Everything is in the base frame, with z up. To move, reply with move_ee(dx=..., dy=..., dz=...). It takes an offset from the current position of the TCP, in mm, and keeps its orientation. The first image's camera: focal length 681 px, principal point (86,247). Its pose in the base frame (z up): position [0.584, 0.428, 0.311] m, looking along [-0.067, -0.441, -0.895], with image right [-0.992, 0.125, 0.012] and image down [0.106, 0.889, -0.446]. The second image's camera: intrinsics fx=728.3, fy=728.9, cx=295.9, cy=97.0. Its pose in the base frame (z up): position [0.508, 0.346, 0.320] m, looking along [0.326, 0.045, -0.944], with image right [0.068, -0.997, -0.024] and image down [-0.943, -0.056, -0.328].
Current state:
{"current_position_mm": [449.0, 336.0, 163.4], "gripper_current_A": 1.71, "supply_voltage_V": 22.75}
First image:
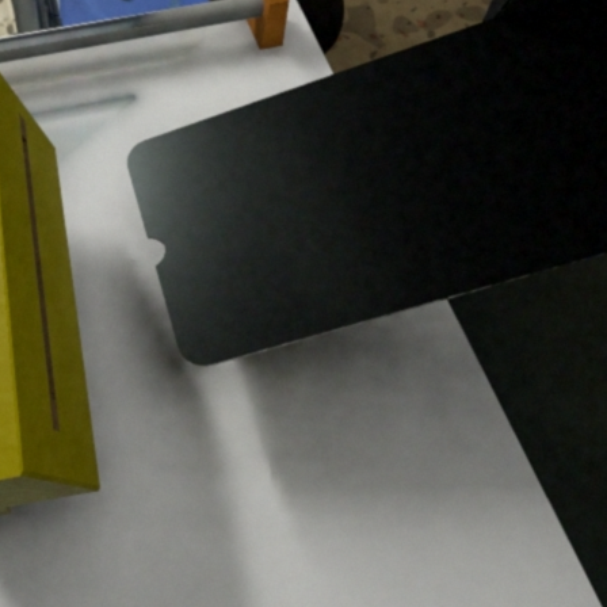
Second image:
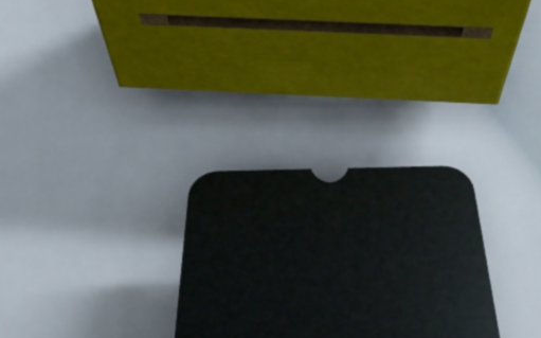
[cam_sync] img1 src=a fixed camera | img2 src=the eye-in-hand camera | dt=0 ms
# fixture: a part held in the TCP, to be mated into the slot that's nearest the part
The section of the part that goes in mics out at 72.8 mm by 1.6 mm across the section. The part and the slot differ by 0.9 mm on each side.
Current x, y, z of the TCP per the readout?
[449.0, 336.0, 163.4]

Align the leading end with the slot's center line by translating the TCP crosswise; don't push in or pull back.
move_ee(dx=9.4, dy=6.1, dz=26.0)

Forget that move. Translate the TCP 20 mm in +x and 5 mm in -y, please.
move_ee(dx=20.0, dy=-5.0, dz=0.0)
